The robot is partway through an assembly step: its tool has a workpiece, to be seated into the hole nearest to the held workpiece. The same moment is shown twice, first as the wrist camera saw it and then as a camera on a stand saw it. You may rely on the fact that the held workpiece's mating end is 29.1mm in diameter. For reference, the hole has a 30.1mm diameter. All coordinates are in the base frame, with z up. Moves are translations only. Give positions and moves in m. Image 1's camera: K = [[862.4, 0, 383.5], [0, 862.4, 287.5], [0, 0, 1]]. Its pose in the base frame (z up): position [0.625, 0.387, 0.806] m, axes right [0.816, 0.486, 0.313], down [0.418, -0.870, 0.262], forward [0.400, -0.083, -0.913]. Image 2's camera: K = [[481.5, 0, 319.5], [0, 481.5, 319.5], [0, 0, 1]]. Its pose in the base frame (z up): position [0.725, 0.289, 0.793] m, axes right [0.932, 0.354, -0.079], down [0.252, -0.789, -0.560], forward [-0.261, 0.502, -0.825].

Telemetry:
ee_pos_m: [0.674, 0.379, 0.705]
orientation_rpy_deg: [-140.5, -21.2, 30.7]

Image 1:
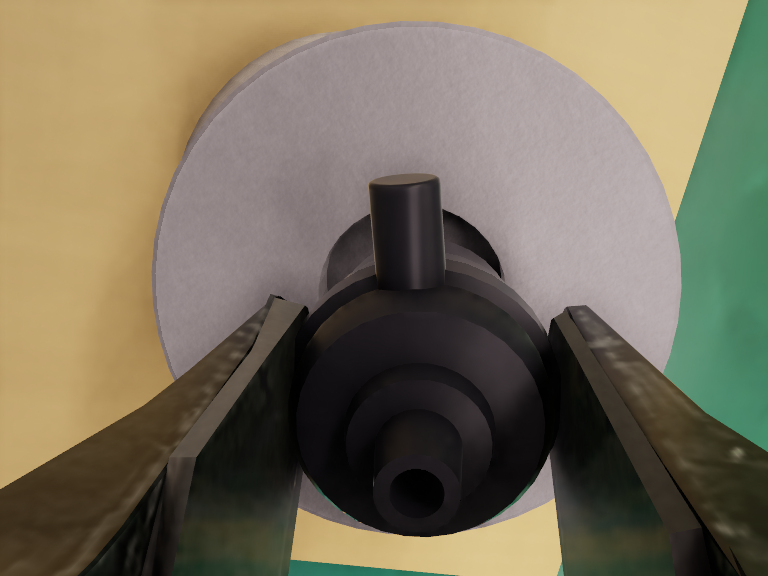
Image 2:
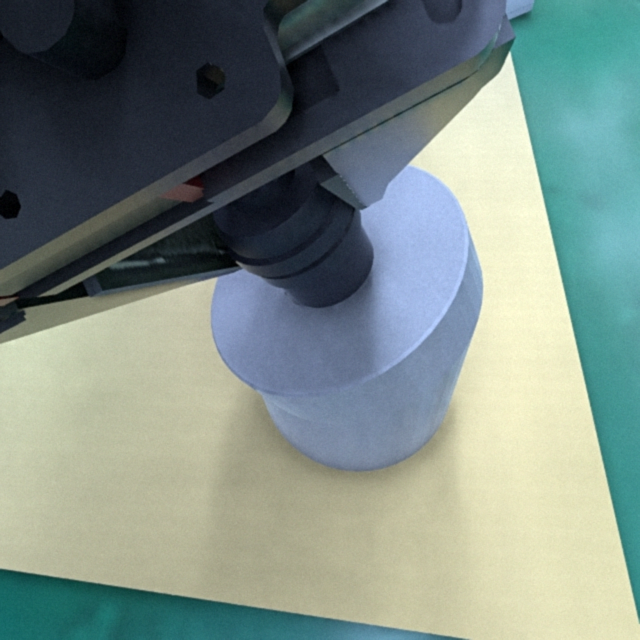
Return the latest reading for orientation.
[-140.5, -21.2, 30.7]
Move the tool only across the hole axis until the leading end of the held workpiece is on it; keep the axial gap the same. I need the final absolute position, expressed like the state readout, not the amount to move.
[0.671, 0.381, 0.704]
